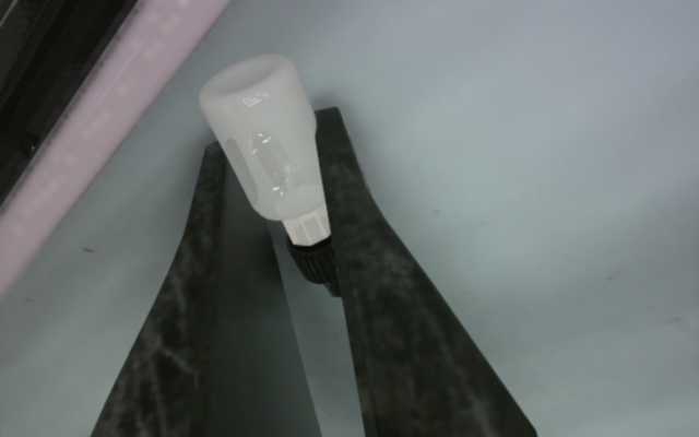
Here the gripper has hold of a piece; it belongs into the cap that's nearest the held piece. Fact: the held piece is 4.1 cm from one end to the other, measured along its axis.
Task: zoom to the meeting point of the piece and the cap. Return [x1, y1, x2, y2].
[200, 0, 480, 280]
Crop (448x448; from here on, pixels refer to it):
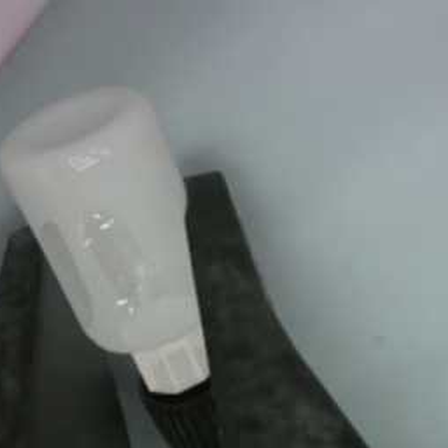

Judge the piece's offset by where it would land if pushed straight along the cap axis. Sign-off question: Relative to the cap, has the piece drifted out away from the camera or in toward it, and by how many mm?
In toward the camera, 6.3 mm

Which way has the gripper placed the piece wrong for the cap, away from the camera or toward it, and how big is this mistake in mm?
Toward the camera, 6.3 mm.

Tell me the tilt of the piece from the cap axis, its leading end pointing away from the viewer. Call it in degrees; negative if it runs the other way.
-4

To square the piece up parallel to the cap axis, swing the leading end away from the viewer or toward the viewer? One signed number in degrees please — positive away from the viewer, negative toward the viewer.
4

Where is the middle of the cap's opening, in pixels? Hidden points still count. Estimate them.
[183, 372]

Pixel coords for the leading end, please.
[180, 366]

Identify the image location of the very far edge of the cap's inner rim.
[171, 349]

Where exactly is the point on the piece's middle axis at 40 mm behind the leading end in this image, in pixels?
[72, 127]

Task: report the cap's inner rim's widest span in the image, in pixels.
85 px

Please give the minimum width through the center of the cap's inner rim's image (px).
54 px

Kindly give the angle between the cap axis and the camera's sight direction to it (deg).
50 degrees

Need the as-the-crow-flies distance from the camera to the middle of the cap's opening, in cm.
13.5 cm

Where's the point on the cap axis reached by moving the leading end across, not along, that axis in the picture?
[169, 343]

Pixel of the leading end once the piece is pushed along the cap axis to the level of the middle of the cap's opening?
[194, 396]
